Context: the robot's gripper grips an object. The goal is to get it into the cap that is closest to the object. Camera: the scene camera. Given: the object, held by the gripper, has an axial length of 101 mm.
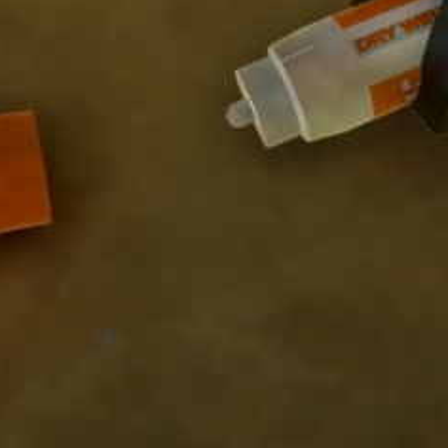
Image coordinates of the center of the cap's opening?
[40, 166]

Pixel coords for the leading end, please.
[227, 119]

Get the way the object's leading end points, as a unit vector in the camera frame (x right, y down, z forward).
[-0.91, 0.37, -0.16]

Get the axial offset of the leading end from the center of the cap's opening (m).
0.0285

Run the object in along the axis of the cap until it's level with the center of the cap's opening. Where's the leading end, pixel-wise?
[36, 149]

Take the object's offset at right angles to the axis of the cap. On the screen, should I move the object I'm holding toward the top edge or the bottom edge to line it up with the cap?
bottom

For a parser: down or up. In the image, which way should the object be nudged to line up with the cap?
down

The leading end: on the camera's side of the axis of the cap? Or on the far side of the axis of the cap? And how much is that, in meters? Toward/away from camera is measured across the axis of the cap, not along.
Can't tell exactly from this view: somewhere between 0.0080 m to the camera's side and 0.0080 m to the far side. A closer look or another angle would help.

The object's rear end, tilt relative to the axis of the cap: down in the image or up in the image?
Up

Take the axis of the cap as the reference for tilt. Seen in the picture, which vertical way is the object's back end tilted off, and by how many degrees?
Up, 12.7°

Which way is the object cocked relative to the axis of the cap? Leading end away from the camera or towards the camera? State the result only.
Away

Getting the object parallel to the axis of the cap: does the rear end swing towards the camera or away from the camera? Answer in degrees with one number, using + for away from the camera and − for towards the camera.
17.0

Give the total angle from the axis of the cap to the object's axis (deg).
21.1

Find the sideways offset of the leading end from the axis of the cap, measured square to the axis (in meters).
0.0027
